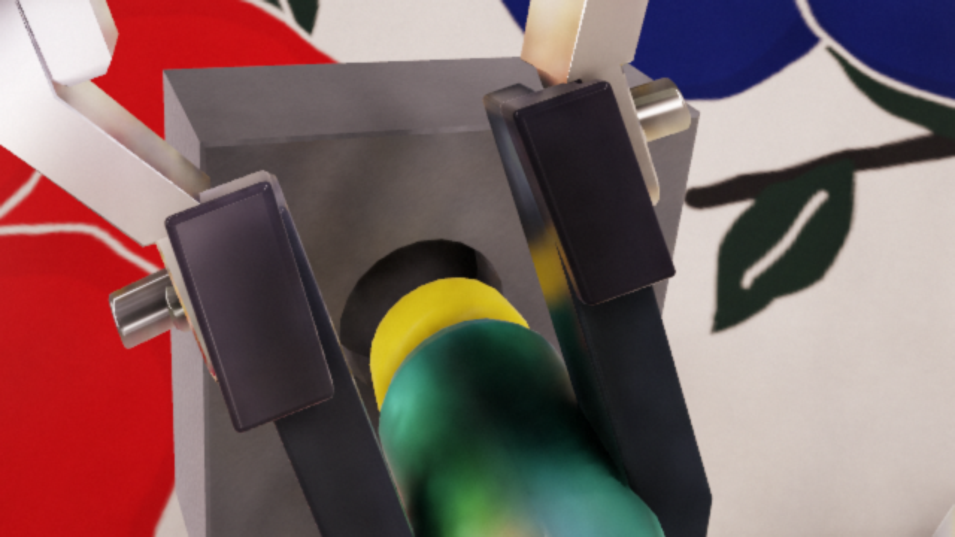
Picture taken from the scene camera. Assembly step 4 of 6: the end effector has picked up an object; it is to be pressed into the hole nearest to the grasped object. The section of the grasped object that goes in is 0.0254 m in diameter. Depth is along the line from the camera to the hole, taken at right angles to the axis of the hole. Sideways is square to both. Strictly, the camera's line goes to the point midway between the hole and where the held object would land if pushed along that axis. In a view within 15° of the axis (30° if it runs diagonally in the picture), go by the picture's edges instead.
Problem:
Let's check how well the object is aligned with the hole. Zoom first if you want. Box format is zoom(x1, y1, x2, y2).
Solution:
zoom(200, 7, 730, 537)
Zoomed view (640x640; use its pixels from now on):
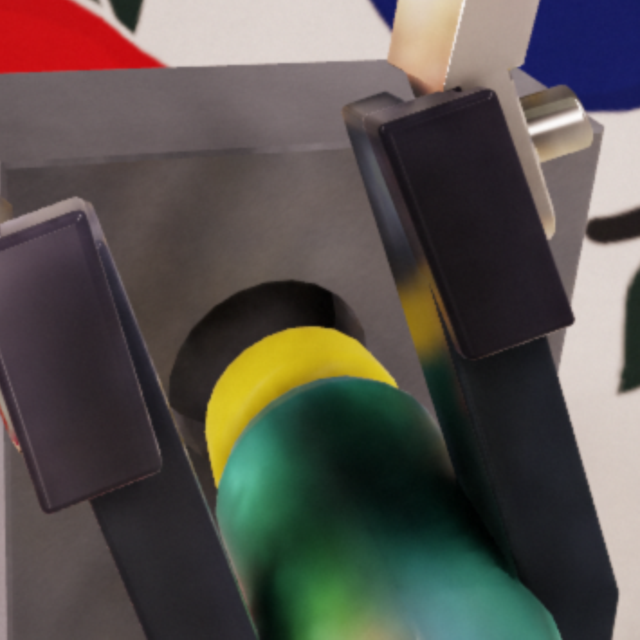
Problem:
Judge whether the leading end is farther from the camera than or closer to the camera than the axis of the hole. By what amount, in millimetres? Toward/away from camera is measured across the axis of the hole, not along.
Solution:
closer, 2.0 mm
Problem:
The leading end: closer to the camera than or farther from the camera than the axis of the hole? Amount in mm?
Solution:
closer, 2.0 mm
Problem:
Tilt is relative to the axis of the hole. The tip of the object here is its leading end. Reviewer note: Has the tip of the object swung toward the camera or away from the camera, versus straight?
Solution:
The tip has swung 4° toward the camera.
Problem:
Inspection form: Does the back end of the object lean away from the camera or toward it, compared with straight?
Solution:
The back end leans 4° away from the camera.
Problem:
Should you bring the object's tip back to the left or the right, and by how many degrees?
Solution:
The left, 3°
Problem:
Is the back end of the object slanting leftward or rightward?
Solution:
It slants leftward.
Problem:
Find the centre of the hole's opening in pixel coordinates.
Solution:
x=270, y=377
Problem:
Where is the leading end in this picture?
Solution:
x=288, y=397
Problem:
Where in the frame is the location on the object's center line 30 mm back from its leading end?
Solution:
x=380, y=554
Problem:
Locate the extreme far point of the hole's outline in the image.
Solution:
x=317, y=445
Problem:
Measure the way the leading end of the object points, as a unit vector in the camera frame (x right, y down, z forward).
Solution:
[-0.36, -0.53, 0.77]
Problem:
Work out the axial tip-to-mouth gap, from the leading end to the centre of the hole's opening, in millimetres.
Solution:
8.3 mm
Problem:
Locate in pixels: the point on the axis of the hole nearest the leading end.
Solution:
x=292, y=409
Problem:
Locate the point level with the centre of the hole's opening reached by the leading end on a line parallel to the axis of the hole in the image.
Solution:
x=265, y=365
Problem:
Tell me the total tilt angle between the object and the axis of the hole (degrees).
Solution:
5 degrees
